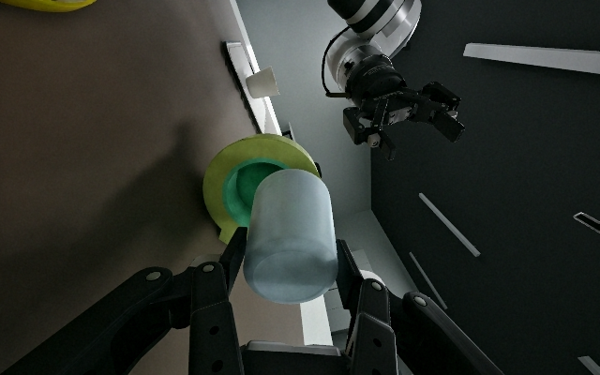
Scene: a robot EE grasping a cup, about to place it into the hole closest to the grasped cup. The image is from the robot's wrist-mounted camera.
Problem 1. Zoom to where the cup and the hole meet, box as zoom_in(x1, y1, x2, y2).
zoom_in(220, 80, 460, 320)
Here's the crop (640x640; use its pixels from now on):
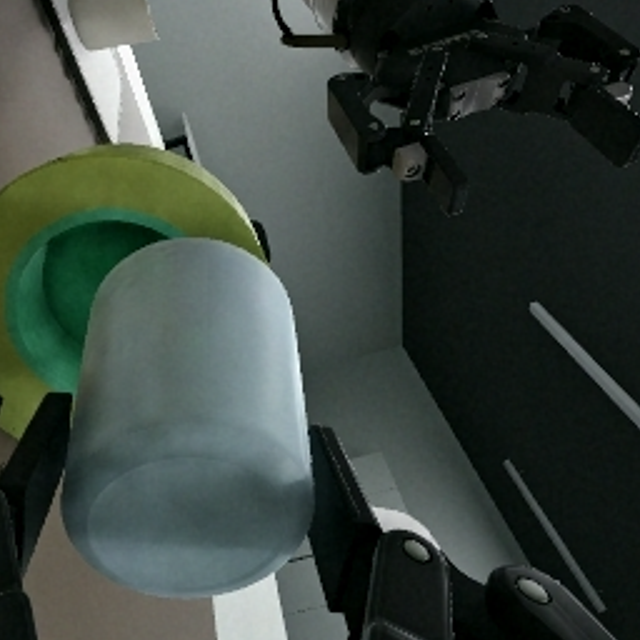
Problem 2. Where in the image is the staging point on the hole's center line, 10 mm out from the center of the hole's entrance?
[113, 328]
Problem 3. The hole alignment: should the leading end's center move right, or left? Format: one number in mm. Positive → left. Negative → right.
29.5
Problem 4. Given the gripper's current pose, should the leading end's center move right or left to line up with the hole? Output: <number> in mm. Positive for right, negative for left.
-29.5
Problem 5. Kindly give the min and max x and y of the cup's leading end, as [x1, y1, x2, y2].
[90, 236, 293, 410]
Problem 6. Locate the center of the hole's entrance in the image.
[117, 317]
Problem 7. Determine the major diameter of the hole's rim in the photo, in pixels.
201 px
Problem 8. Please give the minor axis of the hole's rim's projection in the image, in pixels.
178 px
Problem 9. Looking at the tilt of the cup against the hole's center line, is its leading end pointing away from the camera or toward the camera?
Toward
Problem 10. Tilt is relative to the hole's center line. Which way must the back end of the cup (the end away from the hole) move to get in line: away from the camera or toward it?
Toward it
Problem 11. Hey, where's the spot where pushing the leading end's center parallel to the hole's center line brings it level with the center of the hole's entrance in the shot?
[192, 315]
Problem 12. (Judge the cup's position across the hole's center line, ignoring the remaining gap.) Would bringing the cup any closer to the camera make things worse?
Yes
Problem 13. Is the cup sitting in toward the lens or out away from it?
in
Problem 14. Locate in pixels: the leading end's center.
[192, 332]
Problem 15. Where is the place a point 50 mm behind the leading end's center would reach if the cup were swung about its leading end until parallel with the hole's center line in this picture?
[190, 414]
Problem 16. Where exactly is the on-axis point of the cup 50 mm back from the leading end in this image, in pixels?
[190, 425]
